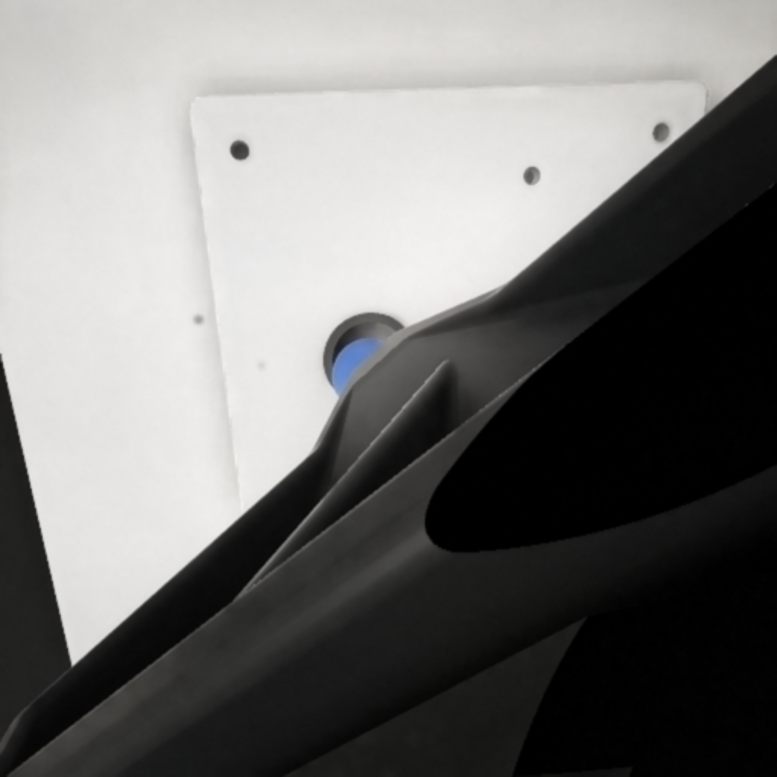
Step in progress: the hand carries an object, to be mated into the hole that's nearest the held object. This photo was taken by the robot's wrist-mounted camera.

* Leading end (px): x=367, y=374
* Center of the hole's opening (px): x=370, y=359
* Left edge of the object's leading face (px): x=331, y=376
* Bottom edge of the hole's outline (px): x=370, y=396
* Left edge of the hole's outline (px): x=332, y=360
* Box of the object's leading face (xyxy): [331, 337, 402, 410]
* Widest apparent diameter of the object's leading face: 74 px
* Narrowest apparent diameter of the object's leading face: 69 px
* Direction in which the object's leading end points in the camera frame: [-0.32, -0.18, 0.93]
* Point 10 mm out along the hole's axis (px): x=375, y=369
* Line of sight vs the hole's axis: 13°

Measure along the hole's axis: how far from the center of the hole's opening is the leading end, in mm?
Hard to tell from nearly end-on: about 0 to 10 mm. A look from the side would help.
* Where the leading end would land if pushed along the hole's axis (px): x=364, y=367

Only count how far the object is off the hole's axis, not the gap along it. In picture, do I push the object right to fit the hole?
Yes

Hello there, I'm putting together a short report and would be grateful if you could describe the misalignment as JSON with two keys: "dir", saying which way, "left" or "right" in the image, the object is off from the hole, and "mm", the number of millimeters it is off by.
{"dir": "left", "mm": 1.4}

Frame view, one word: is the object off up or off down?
down

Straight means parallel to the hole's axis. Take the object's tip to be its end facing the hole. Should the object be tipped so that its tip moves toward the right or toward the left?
Its tip should move toward the right.

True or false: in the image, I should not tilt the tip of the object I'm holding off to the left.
True

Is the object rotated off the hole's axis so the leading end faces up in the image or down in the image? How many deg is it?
Down, 4°
